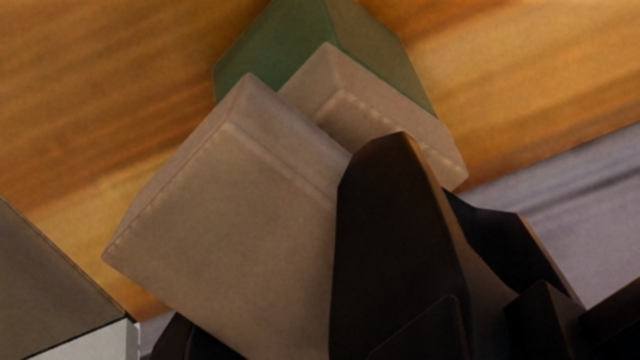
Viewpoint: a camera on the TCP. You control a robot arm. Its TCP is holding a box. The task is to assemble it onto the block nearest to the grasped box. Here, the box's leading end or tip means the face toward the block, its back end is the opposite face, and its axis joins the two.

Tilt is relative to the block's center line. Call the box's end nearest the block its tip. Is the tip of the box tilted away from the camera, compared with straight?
Yes
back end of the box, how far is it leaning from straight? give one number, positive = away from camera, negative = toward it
-13.1°
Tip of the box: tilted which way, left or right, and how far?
13.0° to the right
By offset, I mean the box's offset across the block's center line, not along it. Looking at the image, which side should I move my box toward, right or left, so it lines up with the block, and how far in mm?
Right, 2.9 mm
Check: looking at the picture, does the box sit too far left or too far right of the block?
Too far left
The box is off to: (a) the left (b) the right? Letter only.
a
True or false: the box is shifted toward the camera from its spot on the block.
False
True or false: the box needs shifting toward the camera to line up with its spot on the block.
True
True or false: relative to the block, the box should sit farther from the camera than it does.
False
